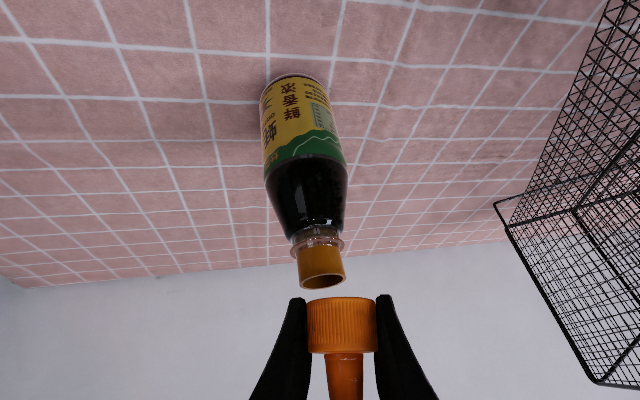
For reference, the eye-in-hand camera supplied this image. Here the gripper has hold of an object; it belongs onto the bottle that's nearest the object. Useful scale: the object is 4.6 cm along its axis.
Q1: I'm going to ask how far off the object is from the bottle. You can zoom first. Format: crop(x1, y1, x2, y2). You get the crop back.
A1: crop(190, 120, 470, 400)
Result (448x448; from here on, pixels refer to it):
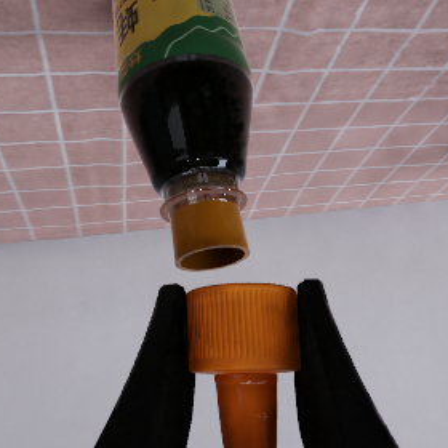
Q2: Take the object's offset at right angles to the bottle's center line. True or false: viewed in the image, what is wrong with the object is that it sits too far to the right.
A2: True
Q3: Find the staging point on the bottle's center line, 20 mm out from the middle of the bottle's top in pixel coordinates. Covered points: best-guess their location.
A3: (222, 322)
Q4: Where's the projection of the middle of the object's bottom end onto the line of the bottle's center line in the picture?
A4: (220, 309)
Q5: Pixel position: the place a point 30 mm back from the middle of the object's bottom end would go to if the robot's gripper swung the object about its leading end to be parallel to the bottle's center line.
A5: (263, 417)
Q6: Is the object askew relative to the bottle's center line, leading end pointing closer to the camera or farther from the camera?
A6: closer
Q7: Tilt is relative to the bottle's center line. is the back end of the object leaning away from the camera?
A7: yes
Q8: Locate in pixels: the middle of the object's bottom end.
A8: (240, 293)
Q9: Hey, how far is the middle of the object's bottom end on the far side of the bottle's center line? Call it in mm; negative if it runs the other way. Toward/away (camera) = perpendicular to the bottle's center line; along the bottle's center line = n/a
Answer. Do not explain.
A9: -16.4
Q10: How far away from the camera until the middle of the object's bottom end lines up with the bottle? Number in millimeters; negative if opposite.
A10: 16.4
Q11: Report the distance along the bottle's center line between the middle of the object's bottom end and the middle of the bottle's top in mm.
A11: 16.1 mm
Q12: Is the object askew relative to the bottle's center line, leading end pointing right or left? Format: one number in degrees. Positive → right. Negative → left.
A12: 8
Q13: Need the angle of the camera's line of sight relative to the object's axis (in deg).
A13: 80 deg
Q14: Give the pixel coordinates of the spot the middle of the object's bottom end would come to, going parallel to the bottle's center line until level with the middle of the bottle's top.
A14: (230, 239)
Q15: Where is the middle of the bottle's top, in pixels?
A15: (212, 259)
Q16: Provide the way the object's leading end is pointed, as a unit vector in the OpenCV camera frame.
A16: [-0.02, -0.87, 0.49]
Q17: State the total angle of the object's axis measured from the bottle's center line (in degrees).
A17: 9 deg
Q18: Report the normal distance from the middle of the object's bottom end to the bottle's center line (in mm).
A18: 17.7 mm
